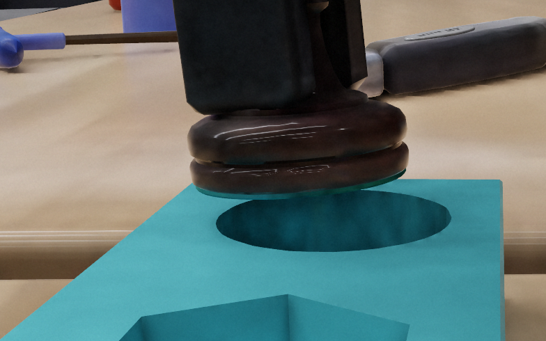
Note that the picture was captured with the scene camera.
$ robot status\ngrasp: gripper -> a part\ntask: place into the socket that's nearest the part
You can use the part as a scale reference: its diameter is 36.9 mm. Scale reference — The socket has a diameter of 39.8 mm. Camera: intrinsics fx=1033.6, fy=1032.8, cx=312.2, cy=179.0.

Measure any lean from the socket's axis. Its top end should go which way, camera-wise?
Toward the camera.
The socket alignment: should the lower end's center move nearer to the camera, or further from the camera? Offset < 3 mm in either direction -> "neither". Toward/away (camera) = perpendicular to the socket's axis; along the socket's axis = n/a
neither
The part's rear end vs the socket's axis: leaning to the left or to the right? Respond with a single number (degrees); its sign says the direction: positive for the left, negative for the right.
2.8
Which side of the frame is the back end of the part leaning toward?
Left
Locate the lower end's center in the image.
(301, 178)
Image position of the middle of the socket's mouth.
(332, 217)
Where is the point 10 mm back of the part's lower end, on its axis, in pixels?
(295, 119)
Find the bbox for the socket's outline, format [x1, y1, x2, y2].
[216, 189, 451, 251]
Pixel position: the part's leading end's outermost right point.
(409, 169)
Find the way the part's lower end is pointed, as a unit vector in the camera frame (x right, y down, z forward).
[0.08, 0.98, 0.18]
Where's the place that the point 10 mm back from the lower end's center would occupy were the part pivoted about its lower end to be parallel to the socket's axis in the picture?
(298, 120)
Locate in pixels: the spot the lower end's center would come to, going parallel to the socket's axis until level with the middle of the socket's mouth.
(302, 217)
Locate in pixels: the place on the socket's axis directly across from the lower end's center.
(331, 178)
